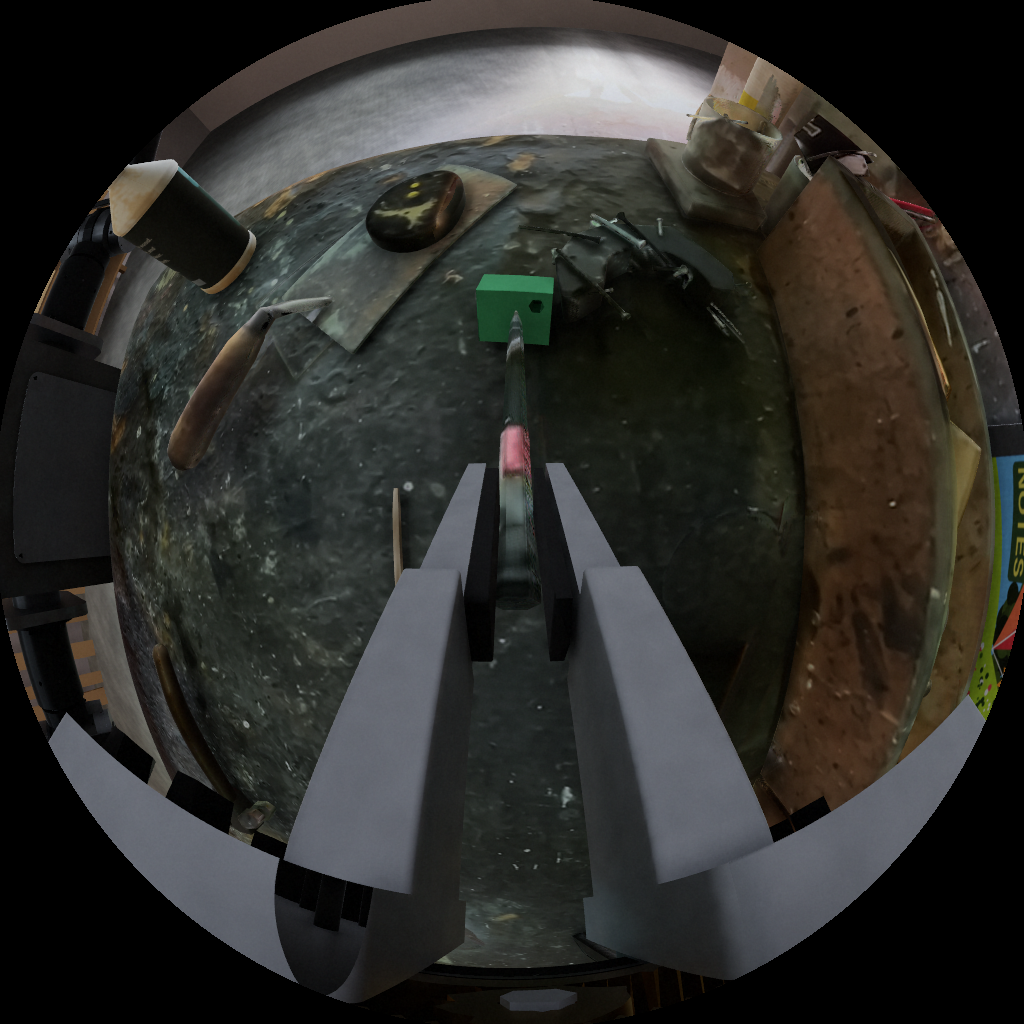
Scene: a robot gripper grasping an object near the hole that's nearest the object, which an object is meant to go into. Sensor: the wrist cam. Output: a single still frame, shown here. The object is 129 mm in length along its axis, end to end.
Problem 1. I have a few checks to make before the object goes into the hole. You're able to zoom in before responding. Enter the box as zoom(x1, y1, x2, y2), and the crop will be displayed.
zoom(460, 240, 560, 340)
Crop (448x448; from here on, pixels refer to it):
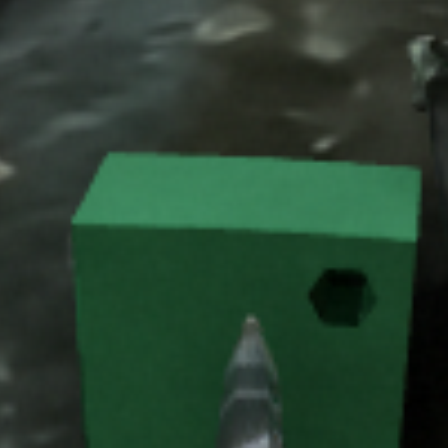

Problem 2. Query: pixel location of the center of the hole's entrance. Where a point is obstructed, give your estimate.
(342, 298)

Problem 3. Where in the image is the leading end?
(251, 321)

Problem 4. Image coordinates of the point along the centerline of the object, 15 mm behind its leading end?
(251, 388)

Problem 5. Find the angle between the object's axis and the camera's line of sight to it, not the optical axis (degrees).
26°

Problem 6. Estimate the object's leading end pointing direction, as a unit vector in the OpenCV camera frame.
[0.01, -0.85, 0.53]

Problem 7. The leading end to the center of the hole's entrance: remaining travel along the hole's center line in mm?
16 mm

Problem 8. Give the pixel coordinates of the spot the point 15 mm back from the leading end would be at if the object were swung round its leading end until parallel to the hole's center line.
(235, 386)

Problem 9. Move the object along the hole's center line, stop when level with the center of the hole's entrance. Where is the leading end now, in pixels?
(265, 261)

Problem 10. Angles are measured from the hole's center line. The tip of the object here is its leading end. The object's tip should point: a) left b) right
b

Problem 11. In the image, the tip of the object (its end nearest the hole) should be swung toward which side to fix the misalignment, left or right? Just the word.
right

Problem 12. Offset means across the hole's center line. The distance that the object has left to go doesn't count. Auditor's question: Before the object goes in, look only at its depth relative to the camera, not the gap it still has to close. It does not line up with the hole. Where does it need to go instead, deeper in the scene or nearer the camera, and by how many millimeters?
Deeper in the scene, 3 mm
